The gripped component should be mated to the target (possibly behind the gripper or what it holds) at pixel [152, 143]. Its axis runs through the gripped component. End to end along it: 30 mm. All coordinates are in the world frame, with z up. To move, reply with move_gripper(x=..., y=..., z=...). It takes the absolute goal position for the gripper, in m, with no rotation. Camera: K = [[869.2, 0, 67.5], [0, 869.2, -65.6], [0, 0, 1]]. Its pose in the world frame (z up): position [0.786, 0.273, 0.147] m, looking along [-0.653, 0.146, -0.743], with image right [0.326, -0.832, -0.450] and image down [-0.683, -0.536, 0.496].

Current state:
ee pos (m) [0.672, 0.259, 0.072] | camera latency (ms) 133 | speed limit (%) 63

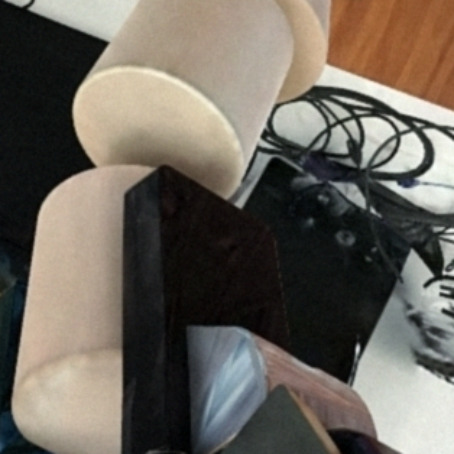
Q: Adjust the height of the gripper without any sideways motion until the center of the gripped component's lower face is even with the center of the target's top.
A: move_gripper(x=0.672, y=0.259, z=0.064)
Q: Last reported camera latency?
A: 133 ms
